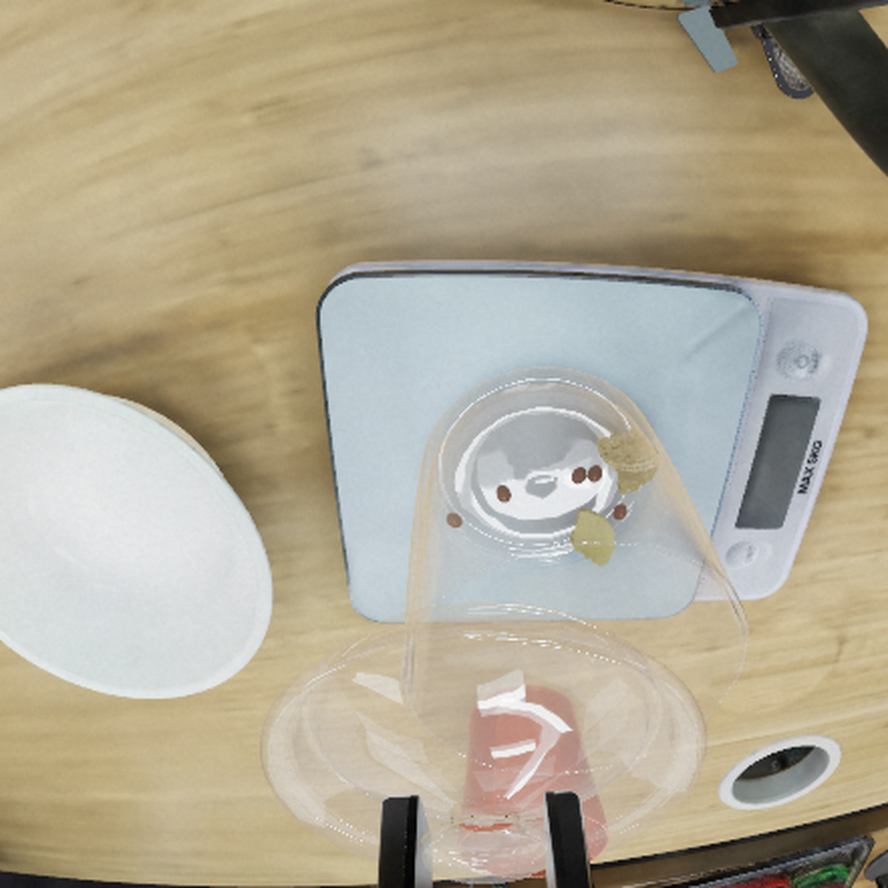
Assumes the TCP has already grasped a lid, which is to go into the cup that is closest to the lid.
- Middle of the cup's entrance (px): (579, 679)
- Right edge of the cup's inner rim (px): (742, 656)
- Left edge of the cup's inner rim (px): (409, 698)
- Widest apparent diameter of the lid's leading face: 364 px
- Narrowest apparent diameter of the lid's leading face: 220 px
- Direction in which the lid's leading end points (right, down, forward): [-0.04, -0.65, 0.76]
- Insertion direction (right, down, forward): [-0.05, -0.64, 0.76]
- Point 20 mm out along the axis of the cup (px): (590, 745)
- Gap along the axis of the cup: 20.4 mm
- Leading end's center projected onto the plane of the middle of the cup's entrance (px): (479, 663)
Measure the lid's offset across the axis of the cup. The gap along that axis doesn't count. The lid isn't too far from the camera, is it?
No, it isn't.
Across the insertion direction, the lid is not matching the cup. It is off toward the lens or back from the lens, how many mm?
Toward the lens, 10.5 mm.
